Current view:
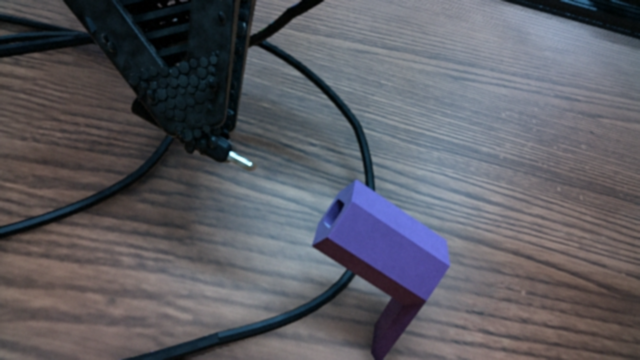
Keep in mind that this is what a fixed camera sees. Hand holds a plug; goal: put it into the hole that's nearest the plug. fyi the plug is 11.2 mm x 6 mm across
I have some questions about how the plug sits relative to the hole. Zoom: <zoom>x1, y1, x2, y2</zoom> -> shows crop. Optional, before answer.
<zoom>90, 30, 370, 310</zoom>
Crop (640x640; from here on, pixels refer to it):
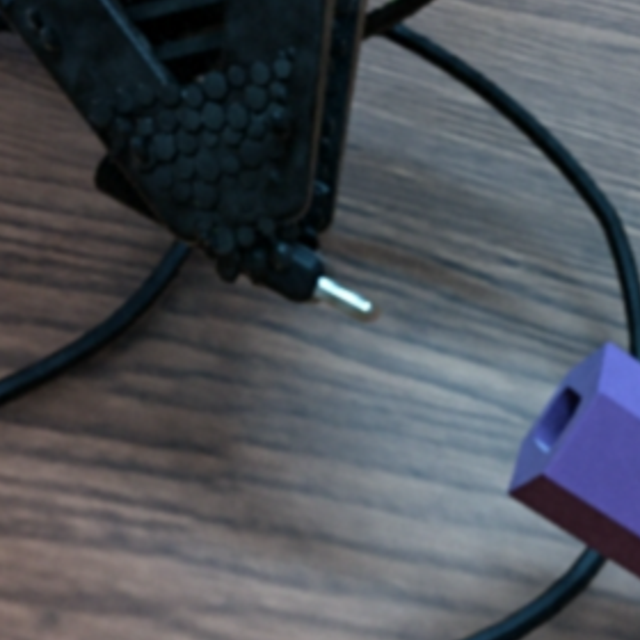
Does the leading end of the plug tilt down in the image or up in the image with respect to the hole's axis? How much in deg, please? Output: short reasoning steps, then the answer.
Leading end at (376, 317)
30 mm back along its center line: (151, 192)
If it were straight, that would be at (152, 171)
The difference has a component of 18.2 px down in the image
At about 8.69 px/mm, that's 18.2 / 8.69 = 2.1 mm
Its tail end leans asin(2.1 / 30) = 4° that way, so its leading end points up in the image
Answer: Up, 4°
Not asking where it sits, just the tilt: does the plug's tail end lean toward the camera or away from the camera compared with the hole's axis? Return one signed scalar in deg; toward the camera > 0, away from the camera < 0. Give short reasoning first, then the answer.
If it were straight, the plug would be seen about 89° from end-on
It's seen about 96° from end-on
Its tail end leans 96 - 89 = 7° away from the camera, so its leading end points toward the camera
Answer: -7
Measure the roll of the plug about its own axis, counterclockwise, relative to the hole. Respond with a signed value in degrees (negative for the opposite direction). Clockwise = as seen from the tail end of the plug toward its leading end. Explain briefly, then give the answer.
Across its leading end, its midline runs from (371, 326) to (381, 308)
Matched to the hole, that would run from (371, 326) to (381, 308)
So it's rolled about 0°
Answer: 0
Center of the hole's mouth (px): (557, 417)
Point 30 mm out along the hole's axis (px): (350, 282)
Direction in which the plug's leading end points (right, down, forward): [0.87, 0.49, 0.04]
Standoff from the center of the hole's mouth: 25.3 mm
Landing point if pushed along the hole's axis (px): (551, 431)
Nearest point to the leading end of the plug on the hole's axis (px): (384, 304)
